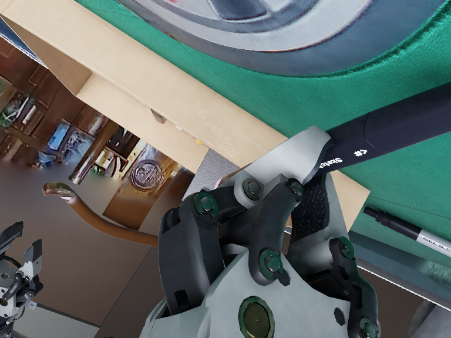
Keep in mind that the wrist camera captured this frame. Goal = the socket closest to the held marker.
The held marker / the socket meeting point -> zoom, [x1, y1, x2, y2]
[160, 150, 260, 250]
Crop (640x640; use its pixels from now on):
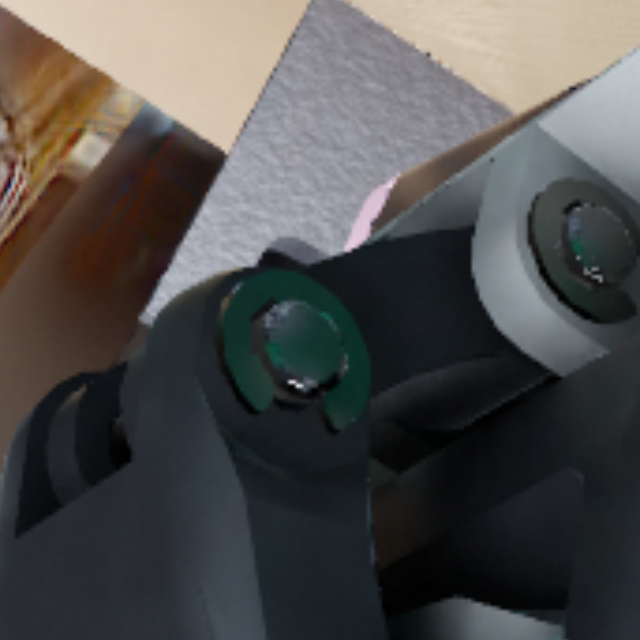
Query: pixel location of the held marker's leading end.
(399, 256)
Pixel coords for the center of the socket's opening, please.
(296, 296)
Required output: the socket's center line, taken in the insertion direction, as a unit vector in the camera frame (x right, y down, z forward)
[-0.13, 0.10, 0.99]
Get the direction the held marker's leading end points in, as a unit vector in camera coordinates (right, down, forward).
[-0.52, 0.24, 0.82]
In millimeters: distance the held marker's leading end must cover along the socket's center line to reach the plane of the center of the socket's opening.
Can't tell exactly from nearly end-on: about 107 to 144 mm. A side view would settle it.
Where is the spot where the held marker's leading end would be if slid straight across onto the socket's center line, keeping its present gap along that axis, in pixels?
(391, 256)
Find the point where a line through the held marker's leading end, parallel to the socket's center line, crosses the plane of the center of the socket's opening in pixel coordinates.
(302, 296)
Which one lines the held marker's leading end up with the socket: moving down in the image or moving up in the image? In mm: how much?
0.0 mm
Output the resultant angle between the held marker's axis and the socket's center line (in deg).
26 degrees
